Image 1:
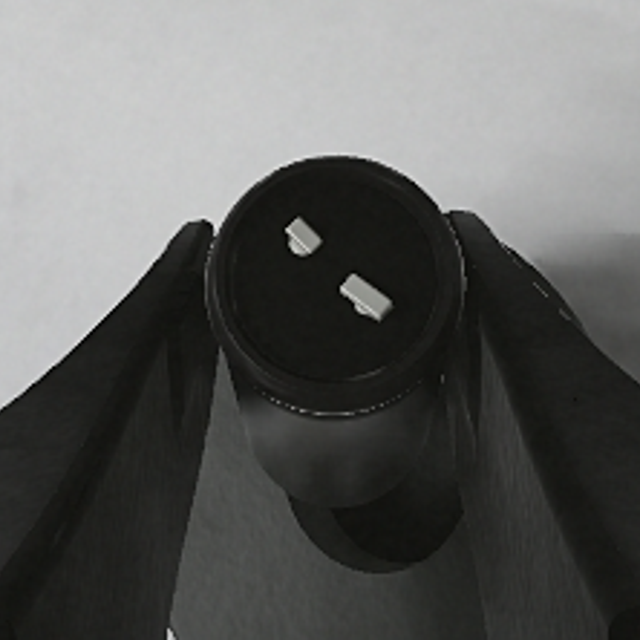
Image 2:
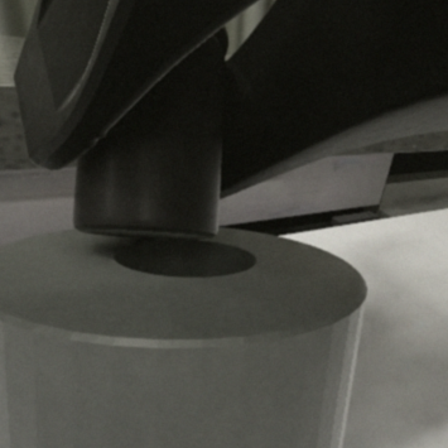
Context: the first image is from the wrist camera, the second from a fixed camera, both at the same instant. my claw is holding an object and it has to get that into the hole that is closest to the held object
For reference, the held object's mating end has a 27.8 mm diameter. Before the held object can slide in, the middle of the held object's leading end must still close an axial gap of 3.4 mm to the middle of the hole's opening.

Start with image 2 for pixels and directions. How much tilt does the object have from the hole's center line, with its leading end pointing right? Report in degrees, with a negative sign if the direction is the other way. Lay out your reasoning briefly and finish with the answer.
Leading end at (149, 235)
30 mm back along its center line: (157, 93)
If it were straight, that would be at (153, 78)
The difference has a component of 2.5 px right
At about 5.3 px/mm, that's 2.5 / 5.3 = 0.5 mm
Its tail end leans asin(0.5 / 30) = 1° that way, so its leading end points left
Final answer: -1
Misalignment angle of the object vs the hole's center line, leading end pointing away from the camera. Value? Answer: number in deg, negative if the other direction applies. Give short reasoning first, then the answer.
If it were straight, the object would be seen about 78° from end-on
It's seen about 93° from end-on
Its tail end leans 93 - 78 = 15° away from the camera, so its leading end points toward the camera
Final answer: -15
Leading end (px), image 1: (337, 399)
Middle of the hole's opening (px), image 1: (375, 450)
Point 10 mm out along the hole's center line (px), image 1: (363, 445)
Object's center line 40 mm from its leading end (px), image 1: (335, 280)
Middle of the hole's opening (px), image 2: (187, 254)
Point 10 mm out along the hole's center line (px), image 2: (190, 206)
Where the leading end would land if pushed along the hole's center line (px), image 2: (148, 251)
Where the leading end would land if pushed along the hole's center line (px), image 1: (342, 401)
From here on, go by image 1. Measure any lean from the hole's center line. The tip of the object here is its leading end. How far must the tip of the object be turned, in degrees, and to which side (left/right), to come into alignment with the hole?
11 degrees, right
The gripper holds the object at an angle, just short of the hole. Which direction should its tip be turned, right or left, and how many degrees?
Right, 11 degrees
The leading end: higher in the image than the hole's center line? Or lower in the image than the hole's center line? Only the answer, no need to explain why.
Higher
